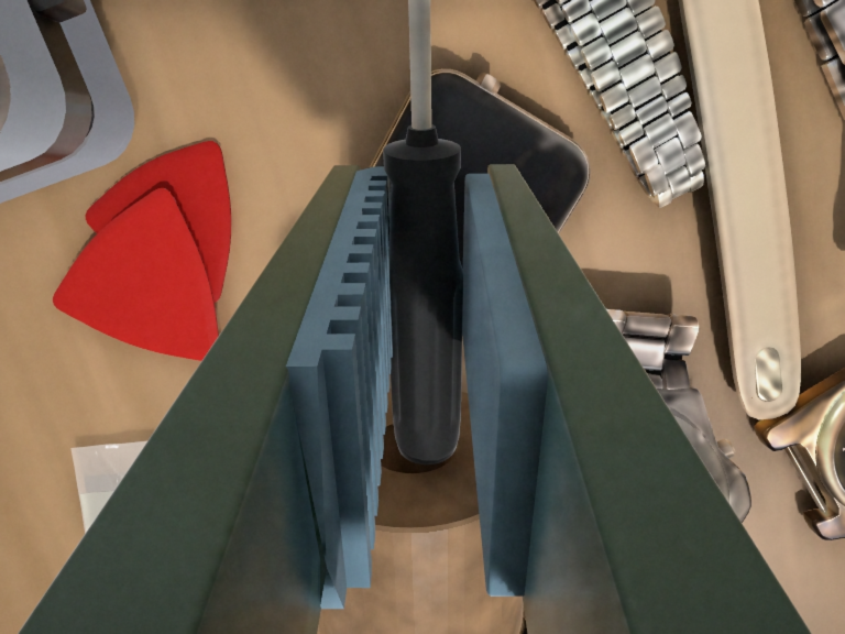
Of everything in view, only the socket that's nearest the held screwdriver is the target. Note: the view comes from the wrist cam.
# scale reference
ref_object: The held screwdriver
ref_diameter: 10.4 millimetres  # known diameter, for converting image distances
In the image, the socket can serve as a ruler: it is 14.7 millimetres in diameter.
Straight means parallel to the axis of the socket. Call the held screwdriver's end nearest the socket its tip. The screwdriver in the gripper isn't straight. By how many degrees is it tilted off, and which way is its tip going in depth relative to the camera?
7°, tip away from the camera
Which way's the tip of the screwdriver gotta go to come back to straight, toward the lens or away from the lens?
Toward
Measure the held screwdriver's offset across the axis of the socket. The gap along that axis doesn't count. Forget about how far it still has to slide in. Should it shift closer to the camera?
No
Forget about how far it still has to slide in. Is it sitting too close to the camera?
Yes
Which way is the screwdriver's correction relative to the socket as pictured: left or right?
Left
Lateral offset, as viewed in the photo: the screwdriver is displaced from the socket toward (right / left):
Right
